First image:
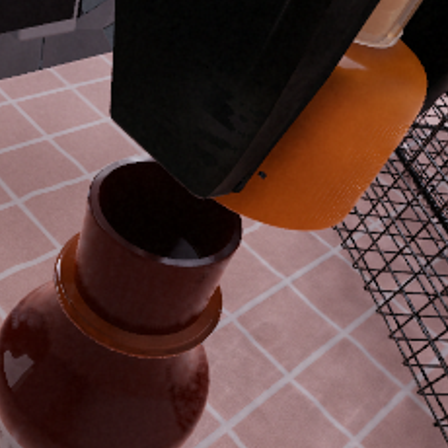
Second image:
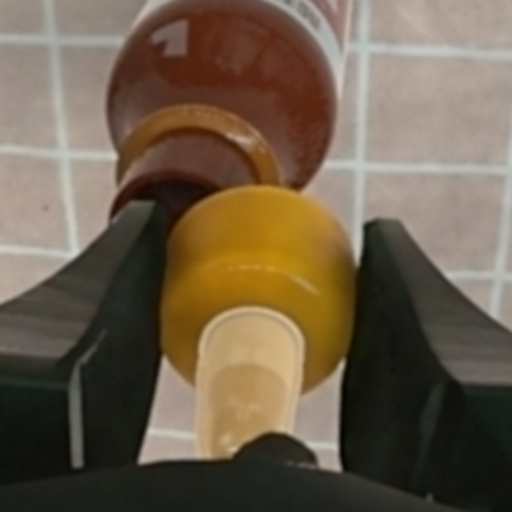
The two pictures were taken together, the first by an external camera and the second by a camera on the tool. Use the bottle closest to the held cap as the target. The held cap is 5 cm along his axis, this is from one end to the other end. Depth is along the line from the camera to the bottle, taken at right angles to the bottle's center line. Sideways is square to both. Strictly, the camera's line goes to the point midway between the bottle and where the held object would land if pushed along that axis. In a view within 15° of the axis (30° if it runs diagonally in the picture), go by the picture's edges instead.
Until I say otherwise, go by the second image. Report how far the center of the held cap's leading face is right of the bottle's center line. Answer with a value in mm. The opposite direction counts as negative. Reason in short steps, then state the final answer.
Leading end at [260, 268], bottle at [176, 233]
Gap along the axis ≈ 5.4 mm
Pushed straight on, it lands at [263, 251]
Its miss has a component of 88.8 px right
Scale that way ≈ 5.83 px/mm
Offset = 88.8 / 5.83 = 15.2 mm
Answer: 15.2
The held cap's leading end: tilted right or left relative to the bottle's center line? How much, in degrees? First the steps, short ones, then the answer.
Leading end at [260, 268]
30 mm back along its center line: [252, 384]
If it were straight, that would be at [234, 381]
The difference has a component of 18.4 px right
At about 6.95 px/mm, that's 18.4 / 6.95 = 2.6 mm
Its tail end leans asin(2.6 / 30) = 5° that way, so its leading end points left
Answer: 5° left
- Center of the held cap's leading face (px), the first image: [255, 162]
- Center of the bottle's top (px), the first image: [167, 207]
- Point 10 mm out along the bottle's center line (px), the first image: [189, 152]
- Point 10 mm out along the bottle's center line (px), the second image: [165, 264]
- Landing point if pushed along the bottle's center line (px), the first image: [241, 189]
